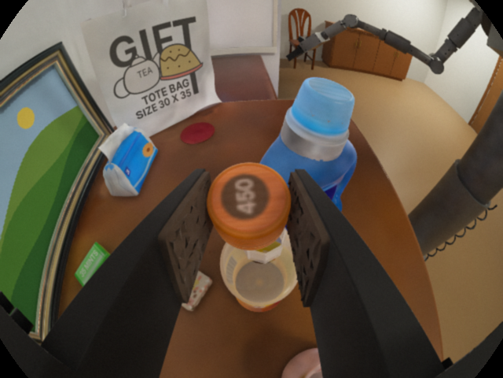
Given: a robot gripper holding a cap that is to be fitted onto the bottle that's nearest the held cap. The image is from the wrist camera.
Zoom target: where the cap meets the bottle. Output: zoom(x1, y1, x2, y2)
zoom(190, 170, 320, 300)
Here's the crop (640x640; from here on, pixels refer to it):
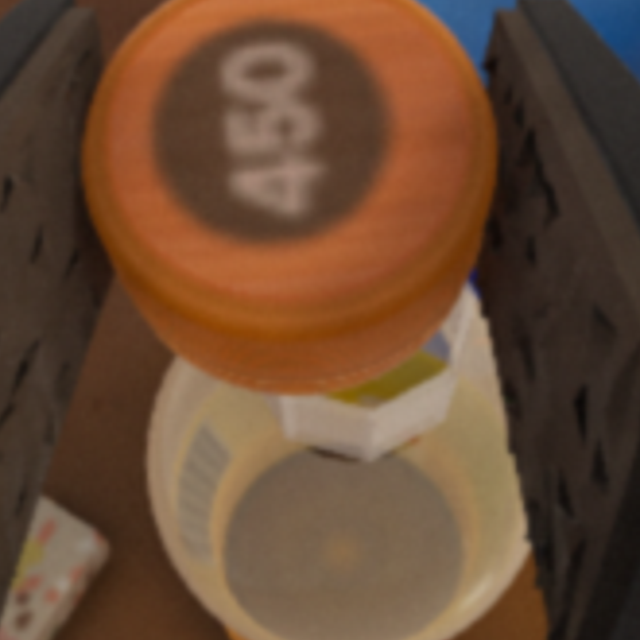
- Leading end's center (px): (296, 220)
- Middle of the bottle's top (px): (359, 309)
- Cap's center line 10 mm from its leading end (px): (291, 175)
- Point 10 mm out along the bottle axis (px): (361, 268)
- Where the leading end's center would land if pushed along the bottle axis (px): (303, 327)
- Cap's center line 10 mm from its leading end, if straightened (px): (292, 158)
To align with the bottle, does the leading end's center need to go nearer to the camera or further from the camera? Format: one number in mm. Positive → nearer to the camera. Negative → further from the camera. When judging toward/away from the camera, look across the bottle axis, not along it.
-2.2
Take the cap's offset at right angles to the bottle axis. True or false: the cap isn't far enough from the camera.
True
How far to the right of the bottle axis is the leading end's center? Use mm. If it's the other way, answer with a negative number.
-6.1
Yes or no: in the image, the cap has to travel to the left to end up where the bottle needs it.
No
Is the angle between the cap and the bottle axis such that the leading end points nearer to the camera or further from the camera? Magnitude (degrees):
9° further
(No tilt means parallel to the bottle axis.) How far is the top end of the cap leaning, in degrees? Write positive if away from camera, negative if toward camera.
-9°
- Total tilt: 9°
